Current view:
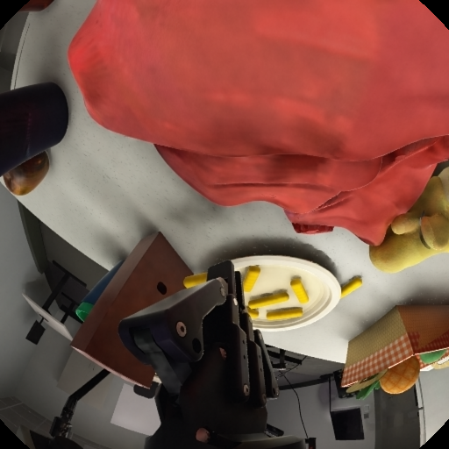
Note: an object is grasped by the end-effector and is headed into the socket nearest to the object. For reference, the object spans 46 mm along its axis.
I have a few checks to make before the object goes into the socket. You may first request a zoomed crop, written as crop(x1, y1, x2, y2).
crop(130, 230, 230, 330)
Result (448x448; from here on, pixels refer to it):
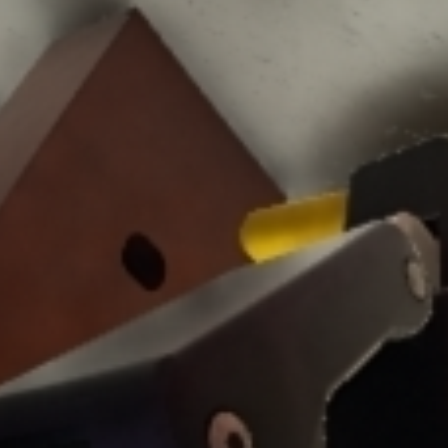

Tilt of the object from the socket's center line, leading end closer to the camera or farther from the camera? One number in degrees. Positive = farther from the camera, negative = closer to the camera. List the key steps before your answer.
If it were straight, the object would be seen about 51° from end-on
It's seen about 53° from end-on
Its back end leans 53 - 51 = 2° farther from the camera, so its leading end points closer to the camera
Answer: -2
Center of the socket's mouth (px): (144, 262)
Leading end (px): (252, 242)
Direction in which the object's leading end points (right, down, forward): [-0.87, 0.31, 0.37]
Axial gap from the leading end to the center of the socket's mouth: 27.1 mm
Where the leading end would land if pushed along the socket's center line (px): (158, 258)
